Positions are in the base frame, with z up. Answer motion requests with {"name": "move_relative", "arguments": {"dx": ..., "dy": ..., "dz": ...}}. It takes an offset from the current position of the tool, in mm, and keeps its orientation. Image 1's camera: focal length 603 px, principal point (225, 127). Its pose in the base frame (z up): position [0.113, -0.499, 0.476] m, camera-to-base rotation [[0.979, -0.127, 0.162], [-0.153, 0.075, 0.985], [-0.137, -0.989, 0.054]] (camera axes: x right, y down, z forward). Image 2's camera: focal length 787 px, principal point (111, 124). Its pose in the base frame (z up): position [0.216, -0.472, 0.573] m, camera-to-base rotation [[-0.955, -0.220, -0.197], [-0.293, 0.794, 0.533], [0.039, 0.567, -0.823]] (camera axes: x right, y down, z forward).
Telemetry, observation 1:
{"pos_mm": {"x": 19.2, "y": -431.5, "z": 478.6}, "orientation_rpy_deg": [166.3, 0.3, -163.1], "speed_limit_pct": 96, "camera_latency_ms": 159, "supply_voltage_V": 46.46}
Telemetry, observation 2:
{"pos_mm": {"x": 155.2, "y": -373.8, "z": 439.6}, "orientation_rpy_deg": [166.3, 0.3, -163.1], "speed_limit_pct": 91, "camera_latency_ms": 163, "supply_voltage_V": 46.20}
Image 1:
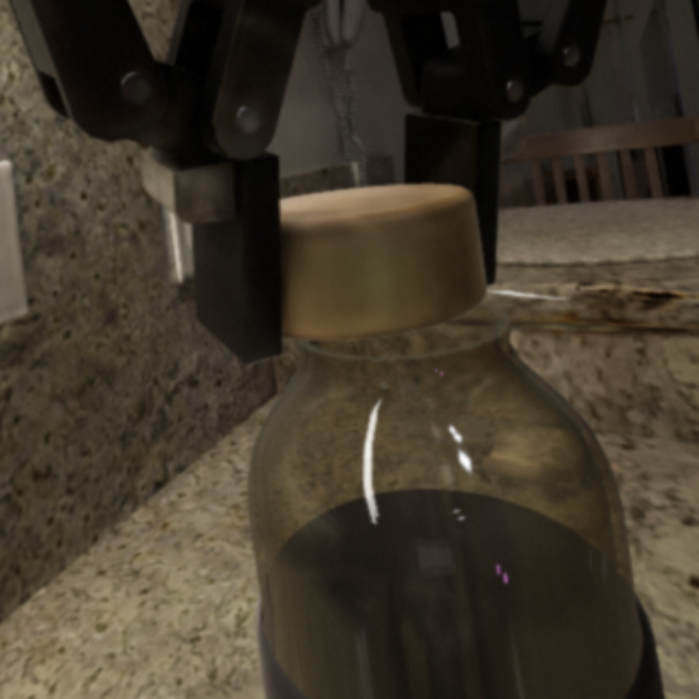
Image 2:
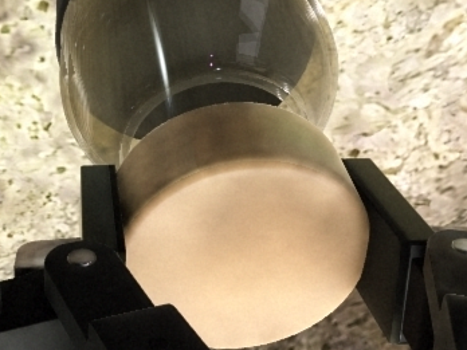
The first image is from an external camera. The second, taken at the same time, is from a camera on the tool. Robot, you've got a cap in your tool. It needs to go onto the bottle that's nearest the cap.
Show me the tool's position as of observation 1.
{"x": 19.2, "y": -431.5, "z": 478.6}
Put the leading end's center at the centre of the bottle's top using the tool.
{"name": "move_relative", "arguments": {"dx": 4.5, "dy": -7.4, "dz": -3.3}}
